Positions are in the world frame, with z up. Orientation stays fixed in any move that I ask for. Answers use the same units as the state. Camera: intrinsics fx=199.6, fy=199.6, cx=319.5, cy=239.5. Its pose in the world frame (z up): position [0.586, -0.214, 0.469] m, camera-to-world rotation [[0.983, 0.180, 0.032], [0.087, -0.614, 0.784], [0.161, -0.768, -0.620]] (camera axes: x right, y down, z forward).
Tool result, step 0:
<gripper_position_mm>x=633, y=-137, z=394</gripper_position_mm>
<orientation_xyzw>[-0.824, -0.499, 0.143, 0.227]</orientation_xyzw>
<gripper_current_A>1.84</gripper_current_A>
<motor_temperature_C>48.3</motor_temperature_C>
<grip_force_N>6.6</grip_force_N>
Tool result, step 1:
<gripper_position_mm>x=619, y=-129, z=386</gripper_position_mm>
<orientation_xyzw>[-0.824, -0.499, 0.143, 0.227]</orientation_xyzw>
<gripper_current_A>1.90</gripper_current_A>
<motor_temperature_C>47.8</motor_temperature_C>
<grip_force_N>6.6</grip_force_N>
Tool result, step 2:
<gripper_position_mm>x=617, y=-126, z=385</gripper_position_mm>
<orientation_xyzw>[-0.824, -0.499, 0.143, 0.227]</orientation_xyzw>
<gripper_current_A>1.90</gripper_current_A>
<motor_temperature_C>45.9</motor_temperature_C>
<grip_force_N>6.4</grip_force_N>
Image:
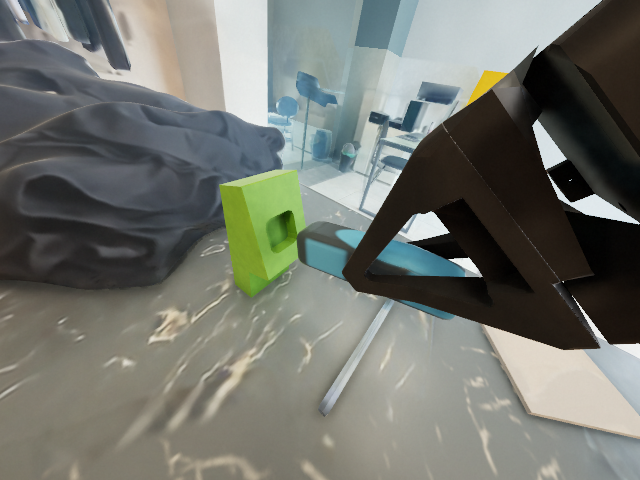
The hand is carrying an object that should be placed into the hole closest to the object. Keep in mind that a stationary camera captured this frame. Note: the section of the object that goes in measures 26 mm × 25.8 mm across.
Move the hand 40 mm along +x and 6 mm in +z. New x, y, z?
x=657, y=-126, z=391
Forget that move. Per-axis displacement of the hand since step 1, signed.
x=-2, y=3, z=-1
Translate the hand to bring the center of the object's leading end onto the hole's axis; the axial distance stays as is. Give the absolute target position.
x=614, y=-128, z=389
